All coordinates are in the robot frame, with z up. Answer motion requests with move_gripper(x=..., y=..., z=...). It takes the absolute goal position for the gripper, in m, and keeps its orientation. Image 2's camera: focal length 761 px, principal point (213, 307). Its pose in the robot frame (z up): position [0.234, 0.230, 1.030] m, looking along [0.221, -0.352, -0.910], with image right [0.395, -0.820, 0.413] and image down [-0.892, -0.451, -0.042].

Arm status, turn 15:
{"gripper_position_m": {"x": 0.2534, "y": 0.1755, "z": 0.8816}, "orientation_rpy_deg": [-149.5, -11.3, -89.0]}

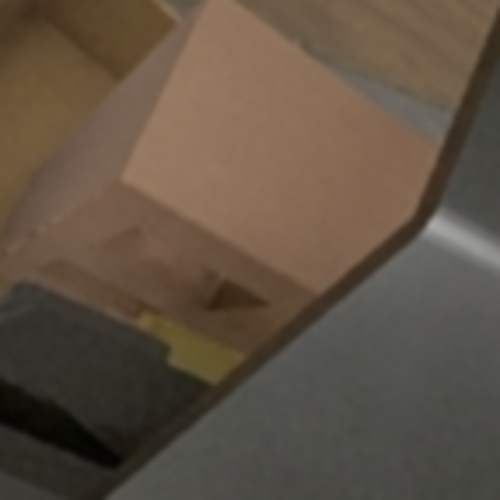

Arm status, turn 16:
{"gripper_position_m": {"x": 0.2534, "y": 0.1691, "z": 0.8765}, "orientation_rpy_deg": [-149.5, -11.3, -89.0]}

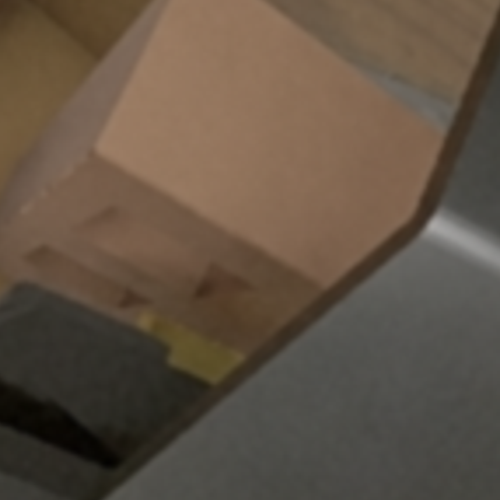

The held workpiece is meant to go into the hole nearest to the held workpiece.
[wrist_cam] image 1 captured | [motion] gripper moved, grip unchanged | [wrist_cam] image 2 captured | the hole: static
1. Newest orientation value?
[-149.5, -11.3, -89.0]
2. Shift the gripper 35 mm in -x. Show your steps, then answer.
Now at {"x": 0.2534, "y": 0.1691, "z": 0.8765}
Move by {"x": -0.0350, "y": 0.0000, "z": 0.0000}
x: 0.2534 - 0.0350 = 0.2184
y: 0.1691 + 0.0000 = 0.1691
z: 0.8765 + 0.0000 = 0.8765
Answer: move_gripper(x=0.2184, y=0.1691, z=0.8765)
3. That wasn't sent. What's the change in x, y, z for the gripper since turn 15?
{"x": 0.0000, "y": -0.0064, "z": -0.0051}
